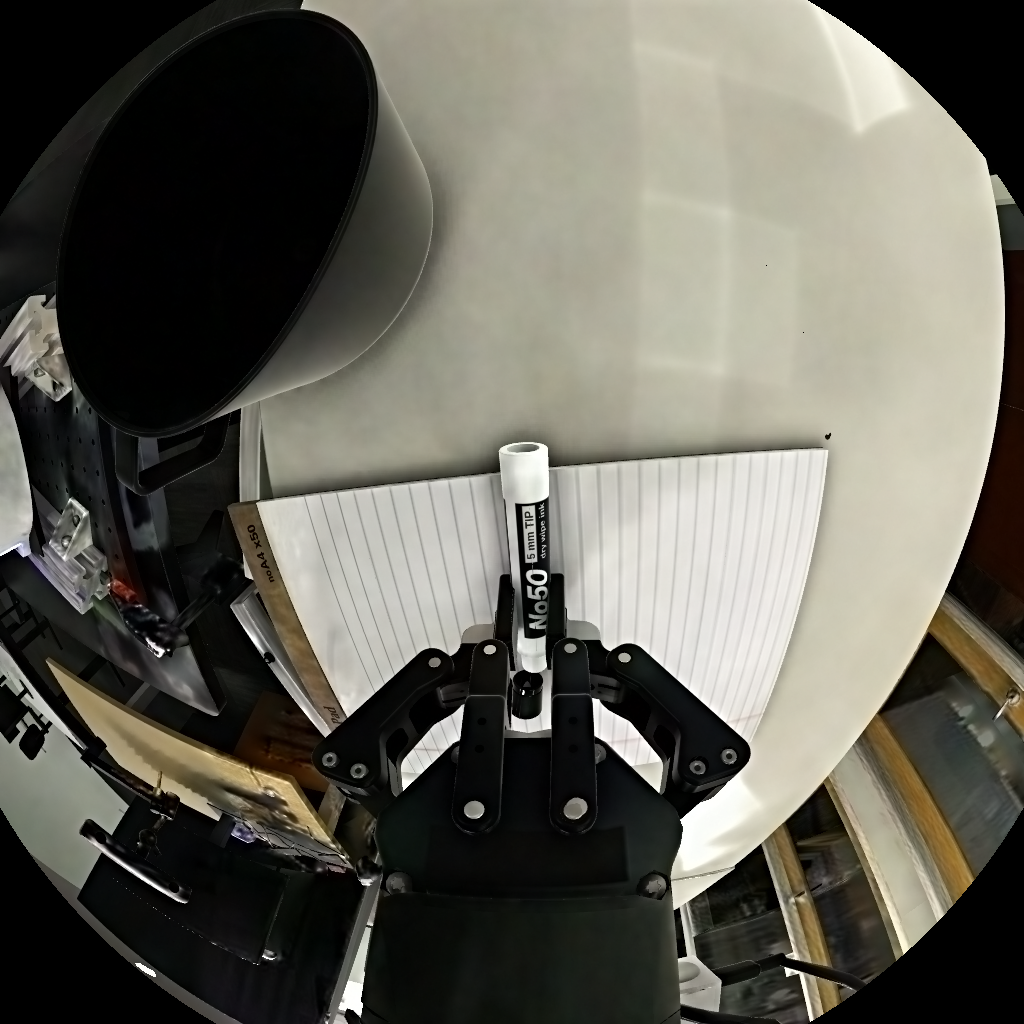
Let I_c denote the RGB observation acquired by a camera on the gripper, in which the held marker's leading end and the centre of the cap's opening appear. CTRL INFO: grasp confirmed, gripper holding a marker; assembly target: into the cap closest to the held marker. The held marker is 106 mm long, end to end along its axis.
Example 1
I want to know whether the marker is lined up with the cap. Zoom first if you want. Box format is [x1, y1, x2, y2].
[440, 590, 600, 750]
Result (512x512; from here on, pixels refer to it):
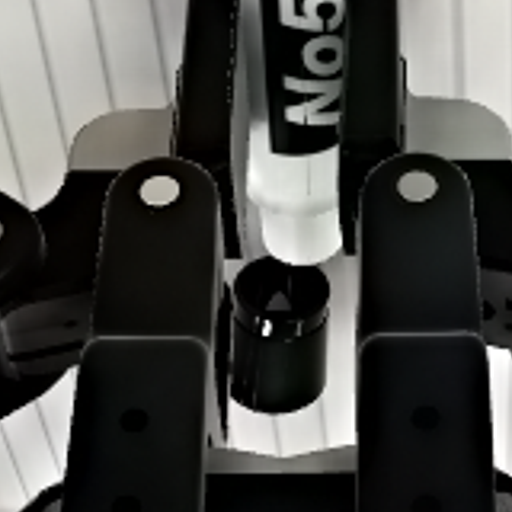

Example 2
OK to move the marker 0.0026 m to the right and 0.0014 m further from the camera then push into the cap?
No. That move goes the wrong way. Swing the marker's rear end 6° to the right and 2° further from the camera, pivoting on its leading end. Shift the marker 0.0026 m to the left and 0.0014 m further from the camera. Then push it straight in.

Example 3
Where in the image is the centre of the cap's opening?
[281, 286]

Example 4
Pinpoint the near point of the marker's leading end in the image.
[301, 265]

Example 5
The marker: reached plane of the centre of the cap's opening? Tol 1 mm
no

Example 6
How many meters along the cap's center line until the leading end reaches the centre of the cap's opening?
0.0129 m

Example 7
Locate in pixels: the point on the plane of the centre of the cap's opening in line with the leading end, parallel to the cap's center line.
[297, 294]
